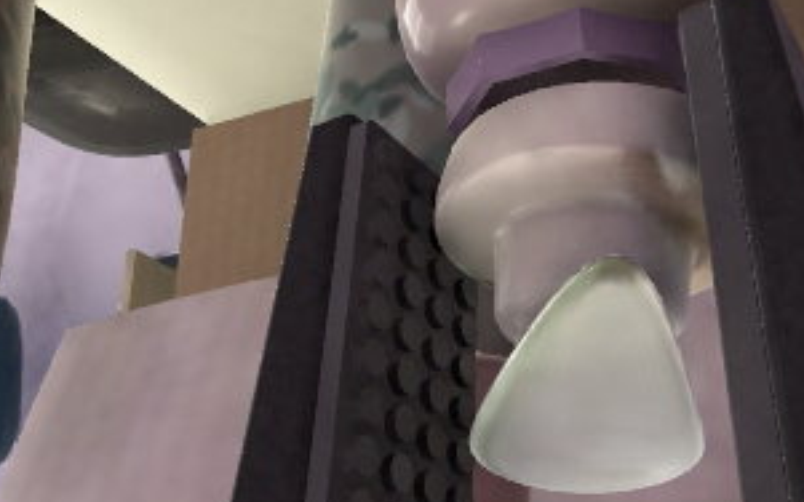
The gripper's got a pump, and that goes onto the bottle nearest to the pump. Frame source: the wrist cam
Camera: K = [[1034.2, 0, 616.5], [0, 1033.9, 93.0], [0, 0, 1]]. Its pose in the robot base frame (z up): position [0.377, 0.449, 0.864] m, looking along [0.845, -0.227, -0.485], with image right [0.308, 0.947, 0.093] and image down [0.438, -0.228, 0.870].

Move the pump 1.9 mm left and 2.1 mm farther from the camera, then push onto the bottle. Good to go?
Not yet. That move goes the wrong way. Swing the pump's tail end 5 degrees right and 10 degrees farther from the camera, pivoting on its leading end. Shift the pump 1.9 mm left and 2.1 mm closer to the camera. Then push it straight on.
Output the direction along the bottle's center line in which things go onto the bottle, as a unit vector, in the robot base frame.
[0.00, 0.00, -1.00]
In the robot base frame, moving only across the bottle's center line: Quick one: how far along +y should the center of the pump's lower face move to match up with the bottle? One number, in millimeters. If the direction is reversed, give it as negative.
-1.2
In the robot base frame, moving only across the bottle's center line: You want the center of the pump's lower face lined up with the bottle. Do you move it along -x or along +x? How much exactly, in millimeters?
2.5 mm -x
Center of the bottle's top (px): [581, 121]
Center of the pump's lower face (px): [605, 172]
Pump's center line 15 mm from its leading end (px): [603, 310]
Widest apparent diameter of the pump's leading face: 314 px
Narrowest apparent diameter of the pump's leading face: 177 px
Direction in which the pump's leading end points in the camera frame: [0.00, -0.78, 0.63]
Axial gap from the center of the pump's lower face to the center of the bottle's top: 4.9 mm
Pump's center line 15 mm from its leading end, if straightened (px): [619, 319]
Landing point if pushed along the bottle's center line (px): [601, 129]
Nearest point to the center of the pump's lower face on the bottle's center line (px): [585, 165]
